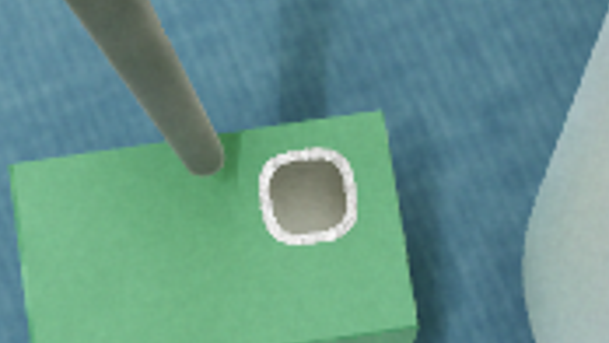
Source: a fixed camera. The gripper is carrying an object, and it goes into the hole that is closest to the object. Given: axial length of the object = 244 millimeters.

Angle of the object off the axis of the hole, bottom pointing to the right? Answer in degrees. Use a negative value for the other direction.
+7
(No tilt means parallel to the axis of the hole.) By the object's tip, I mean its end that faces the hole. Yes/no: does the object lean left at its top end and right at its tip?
yes
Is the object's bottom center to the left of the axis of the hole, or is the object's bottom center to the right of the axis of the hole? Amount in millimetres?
Left, 8.3 mm
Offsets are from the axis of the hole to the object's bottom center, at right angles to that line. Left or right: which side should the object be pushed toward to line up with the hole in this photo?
right
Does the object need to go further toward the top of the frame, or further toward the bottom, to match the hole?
Further toward the bottom
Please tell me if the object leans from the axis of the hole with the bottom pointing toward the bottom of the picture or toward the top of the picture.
Down
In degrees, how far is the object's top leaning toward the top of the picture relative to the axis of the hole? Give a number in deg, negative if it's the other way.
+3
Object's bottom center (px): (205, 159)
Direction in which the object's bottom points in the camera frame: [0.11, 0.26, 0.96]
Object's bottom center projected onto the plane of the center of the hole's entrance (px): (207, 171)
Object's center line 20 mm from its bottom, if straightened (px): (195, 98)
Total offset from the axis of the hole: 8.6 mm
